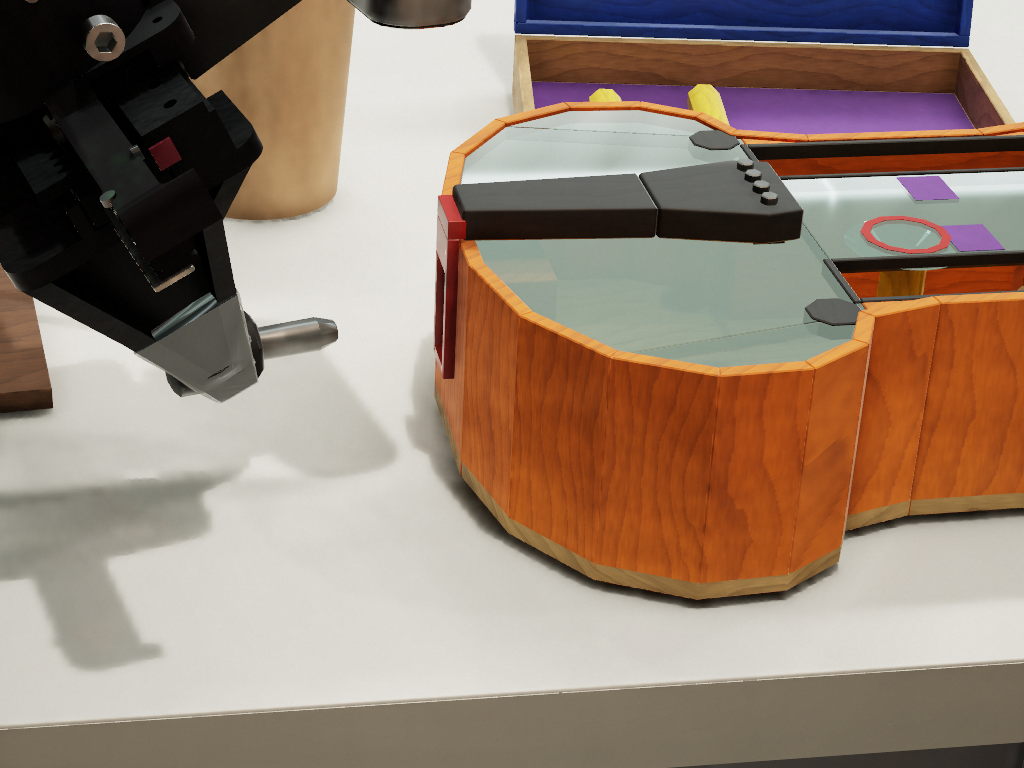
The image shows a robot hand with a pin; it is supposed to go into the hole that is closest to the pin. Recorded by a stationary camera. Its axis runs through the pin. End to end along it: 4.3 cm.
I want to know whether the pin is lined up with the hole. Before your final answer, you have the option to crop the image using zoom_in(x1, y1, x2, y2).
zoom_in(190, 180, 520, 510)
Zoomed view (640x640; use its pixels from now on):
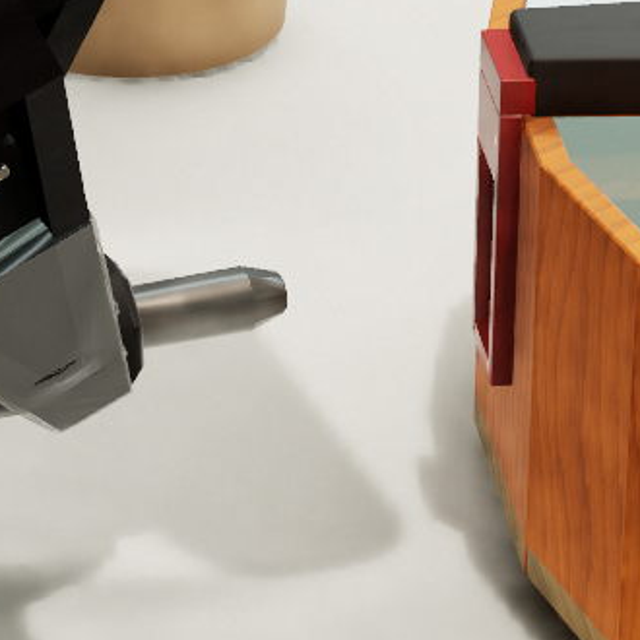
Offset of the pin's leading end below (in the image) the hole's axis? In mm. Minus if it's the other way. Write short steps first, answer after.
Leading end at (281, 291), hole at (484, 250)
Gap along the axis ≈ 25.7 mm
Pushed straight in, it lands at (477, 280)
Its miss has a component of 29.8 px toward the bottom of the picture
Scale that way ≈ 7.71 px/mm
Offset = 29.8 / 7.71 = 3.9 mm
Final answer: 3.9
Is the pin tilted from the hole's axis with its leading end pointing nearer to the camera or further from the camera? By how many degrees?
Further, 10 deg
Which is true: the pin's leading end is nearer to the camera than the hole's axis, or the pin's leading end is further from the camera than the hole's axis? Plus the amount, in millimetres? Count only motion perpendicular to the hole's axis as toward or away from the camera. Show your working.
Leading end at (281, 291), hole at (484, 250)
Gap along the axis ≈ 25.7 mm
Pushed straight in, it lands at (477, 280)
Its miss has a component of 8.5 px further from the camera
Scale that way ≈ 1.23 px/mm
Offset = 8.5 / 1.23 = 6.9 mm
Final answer: Further, 6.9 mm
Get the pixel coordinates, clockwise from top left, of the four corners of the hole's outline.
(480, 147), (493, 182), (489, 352), (476, 316)
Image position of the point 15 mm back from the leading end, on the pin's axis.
(171, 312)
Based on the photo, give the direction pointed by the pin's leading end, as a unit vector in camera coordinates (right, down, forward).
[0.92, -0.19, 0.35]
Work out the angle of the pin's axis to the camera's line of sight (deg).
74 deg
